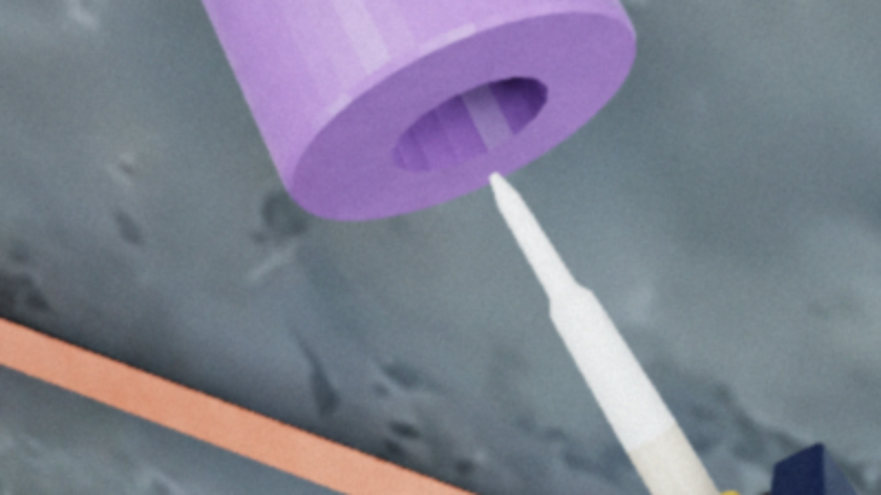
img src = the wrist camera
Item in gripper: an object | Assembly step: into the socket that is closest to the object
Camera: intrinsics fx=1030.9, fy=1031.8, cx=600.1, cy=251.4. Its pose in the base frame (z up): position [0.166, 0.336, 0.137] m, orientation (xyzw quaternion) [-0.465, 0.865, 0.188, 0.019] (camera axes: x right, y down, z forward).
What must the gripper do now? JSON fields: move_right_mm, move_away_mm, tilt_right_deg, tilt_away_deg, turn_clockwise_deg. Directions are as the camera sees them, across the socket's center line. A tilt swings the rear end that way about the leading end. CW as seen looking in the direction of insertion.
{"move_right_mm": 0.1, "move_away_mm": 3.1, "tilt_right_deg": -5, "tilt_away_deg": -11, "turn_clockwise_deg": 0}
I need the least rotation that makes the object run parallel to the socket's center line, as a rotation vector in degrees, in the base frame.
[0, 11, 0]
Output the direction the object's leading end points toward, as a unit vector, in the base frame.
[0.98, 0.00, -0.18]
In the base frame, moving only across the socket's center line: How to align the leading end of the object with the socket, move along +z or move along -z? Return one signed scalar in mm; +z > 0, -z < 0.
-2.7
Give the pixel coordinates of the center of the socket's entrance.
(471, 126)
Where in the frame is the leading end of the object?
(493, 174)
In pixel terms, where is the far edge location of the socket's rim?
(484, 153)
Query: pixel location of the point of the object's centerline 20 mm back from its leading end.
(650, 435)
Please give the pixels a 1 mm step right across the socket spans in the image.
14.3
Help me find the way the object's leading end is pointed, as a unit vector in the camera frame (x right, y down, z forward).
[-0.52, -0.86, 0.03]
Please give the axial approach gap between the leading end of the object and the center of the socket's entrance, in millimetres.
5.0 mm
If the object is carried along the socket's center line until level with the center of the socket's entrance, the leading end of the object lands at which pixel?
(461, 111)
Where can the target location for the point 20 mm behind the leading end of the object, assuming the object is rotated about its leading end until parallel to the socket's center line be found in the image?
(630, 450)
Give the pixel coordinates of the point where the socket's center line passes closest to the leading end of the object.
(501, 187)
